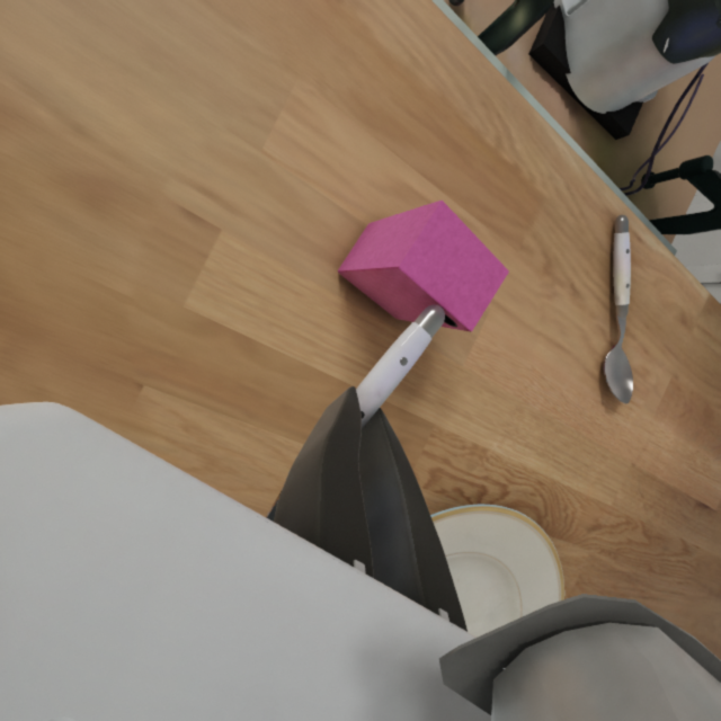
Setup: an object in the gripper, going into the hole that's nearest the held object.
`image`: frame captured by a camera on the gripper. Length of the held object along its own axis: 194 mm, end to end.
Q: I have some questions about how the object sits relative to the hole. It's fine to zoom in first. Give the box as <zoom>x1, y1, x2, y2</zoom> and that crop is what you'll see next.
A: <zoom>350, 260, 500, 410</zoom>
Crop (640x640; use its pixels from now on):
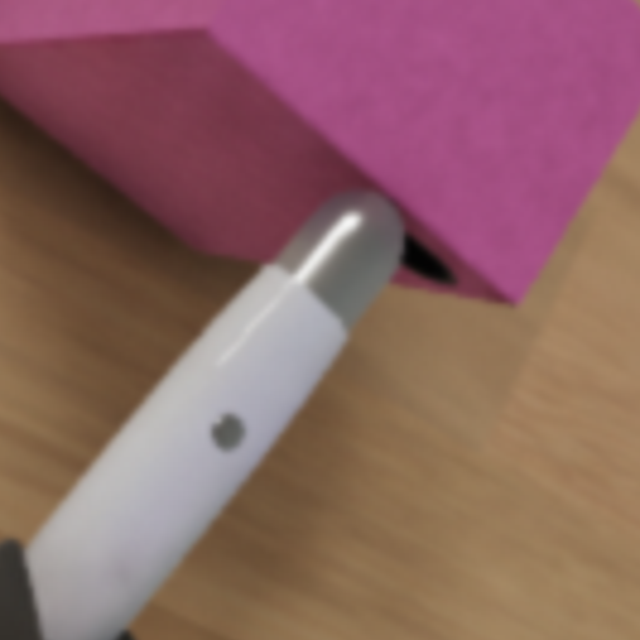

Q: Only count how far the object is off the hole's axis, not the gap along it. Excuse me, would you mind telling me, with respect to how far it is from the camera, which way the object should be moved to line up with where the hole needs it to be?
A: Farther from the camera

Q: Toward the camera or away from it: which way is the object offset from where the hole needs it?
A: Toward

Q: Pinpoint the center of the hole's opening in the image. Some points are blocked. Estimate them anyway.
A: (400, 246)

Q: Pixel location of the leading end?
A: (387, 201)

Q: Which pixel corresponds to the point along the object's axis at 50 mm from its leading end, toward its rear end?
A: (117, 535)

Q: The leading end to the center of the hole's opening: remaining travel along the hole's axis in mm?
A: 1.4 mm

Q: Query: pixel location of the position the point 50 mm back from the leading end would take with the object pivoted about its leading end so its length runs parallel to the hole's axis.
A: (158, 565)
